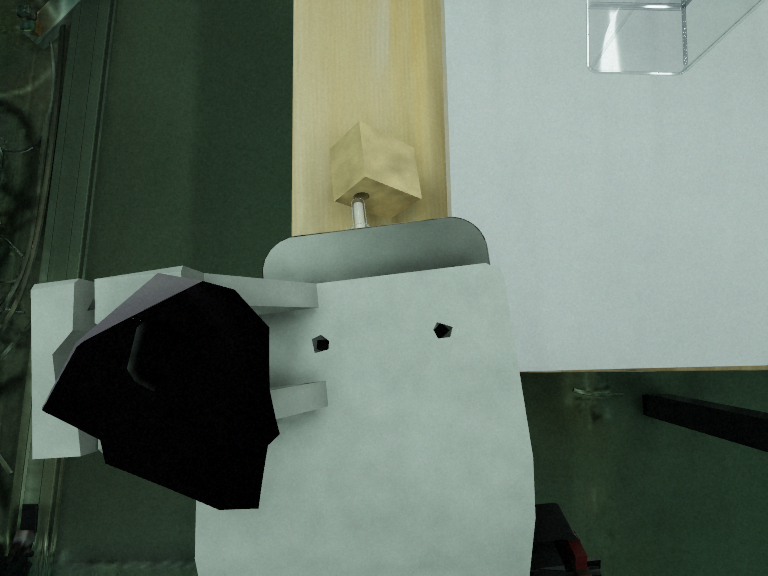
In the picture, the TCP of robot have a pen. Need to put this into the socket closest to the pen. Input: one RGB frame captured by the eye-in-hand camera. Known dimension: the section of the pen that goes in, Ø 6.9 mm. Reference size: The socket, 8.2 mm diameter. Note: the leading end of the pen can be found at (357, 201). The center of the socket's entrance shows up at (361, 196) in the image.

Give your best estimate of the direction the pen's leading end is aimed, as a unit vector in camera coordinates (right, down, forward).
[-0.11, -0.90, 0.41]
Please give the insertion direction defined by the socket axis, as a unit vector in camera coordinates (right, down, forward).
[-0.11, -0.93, 0.34]
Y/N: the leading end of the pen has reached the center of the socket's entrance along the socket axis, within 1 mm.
yes
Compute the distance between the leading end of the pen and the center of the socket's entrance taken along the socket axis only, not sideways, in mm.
0.3 mm
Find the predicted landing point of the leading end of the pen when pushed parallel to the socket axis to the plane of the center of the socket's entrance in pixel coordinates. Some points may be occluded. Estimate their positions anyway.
(357, 200)
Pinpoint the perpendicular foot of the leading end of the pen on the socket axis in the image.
(361, 197)
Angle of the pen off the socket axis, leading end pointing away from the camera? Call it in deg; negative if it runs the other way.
+4
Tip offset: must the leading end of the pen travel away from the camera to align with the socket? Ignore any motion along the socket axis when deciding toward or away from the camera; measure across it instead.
no
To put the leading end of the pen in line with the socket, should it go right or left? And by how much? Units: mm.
right, 2.2 mm
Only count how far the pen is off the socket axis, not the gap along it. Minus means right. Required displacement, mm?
-2.2 mm
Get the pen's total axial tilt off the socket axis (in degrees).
4°
